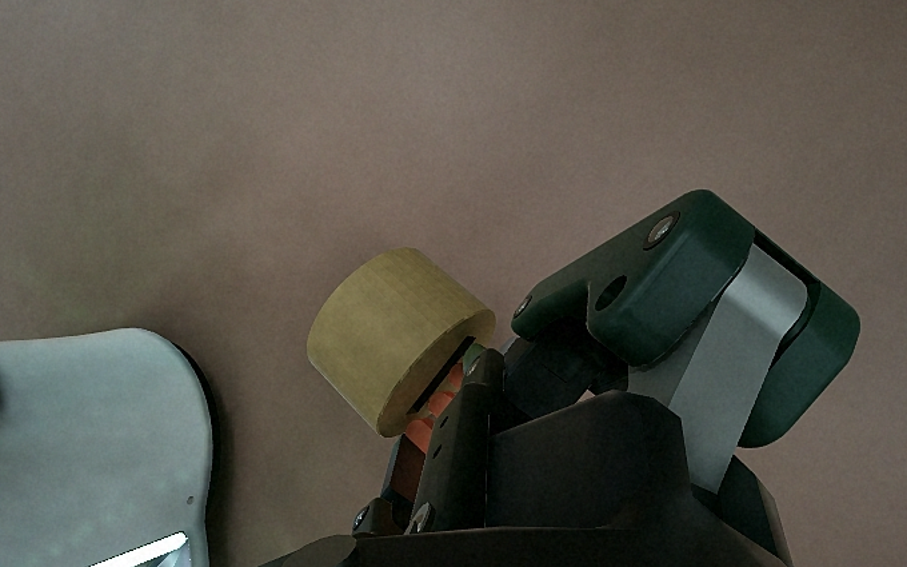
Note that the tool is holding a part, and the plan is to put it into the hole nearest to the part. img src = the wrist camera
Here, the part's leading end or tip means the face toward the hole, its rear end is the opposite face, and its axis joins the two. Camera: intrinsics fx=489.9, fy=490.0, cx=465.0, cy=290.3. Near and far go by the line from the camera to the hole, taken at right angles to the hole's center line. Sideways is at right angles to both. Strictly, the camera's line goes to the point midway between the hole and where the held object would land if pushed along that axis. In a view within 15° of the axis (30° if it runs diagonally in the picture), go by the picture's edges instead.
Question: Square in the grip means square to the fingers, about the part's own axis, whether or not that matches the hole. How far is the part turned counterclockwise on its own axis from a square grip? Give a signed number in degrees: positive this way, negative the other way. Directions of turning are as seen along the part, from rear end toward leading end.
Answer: -1
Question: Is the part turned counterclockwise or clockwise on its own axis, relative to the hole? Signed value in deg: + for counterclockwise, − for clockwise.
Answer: -1
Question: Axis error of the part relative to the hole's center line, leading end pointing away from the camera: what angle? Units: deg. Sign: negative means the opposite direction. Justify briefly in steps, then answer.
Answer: If it were straight, the part would be seen about 74° from end-on
It's seen about 74° from end-on
Its rear end leans 74 - 74 = 0°
Answer: 0
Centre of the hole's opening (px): (441, 375)
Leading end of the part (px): (434, 395)
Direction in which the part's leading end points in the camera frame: [-0.72, -0.59, 0.36]
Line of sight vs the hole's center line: 73°
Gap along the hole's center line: 2.7 mm
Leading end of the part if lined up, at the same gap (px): (447, 380)
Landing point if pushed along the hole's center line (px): (428, 389)
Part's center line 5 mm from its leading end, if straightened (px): (444, 405)
